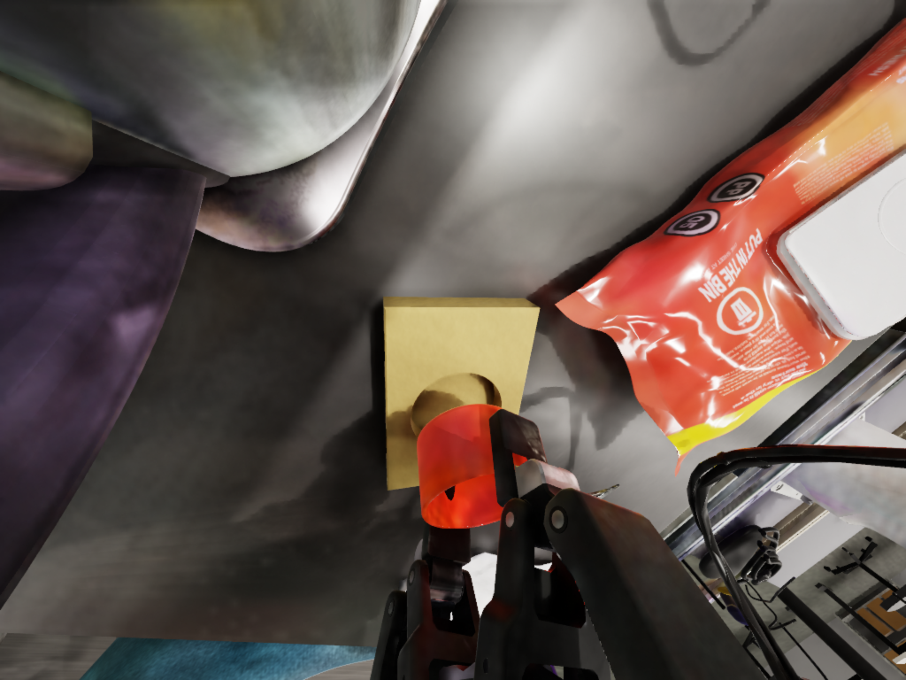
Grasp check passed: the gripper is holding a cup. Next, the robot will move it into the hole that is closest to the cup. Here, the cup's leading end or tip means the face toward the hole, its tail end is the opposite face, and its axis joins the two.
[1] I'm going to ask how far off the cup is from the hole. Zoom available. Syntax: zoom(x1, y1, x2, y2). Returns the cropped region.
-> zoom(340, 310, 550, 520)
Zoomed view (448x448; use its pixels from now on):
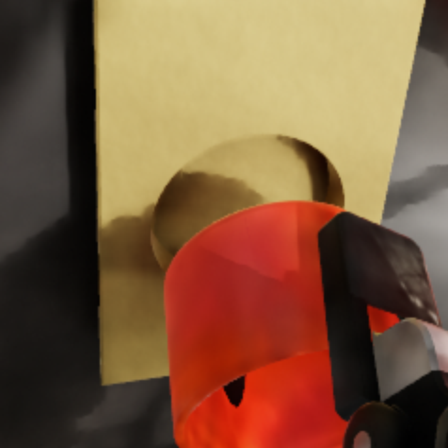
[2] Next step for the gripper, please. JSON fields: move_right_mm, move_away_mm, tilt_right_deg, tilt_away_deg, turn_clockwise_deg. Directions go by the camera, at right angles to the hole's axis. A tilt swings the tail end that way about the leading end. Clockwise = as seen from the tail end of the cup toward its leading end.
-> {"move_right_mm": -0.3, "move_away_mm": 0.0, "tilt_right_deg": 7, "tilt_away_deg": -13, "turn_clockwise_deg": 0}
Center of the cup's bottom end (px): [268, 263]
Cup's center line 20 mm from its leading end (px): [289, 343]
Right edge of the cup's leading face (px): [366, 232]
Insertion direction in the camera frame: [-0.23, -0.40, 0.89]
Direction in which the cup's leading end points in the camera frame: [-0.19, -0.62, 0.76]
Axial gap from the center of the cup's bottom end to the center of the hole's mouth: 16.2 mm
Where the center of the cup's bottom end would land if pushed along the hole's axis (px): [251, 221]
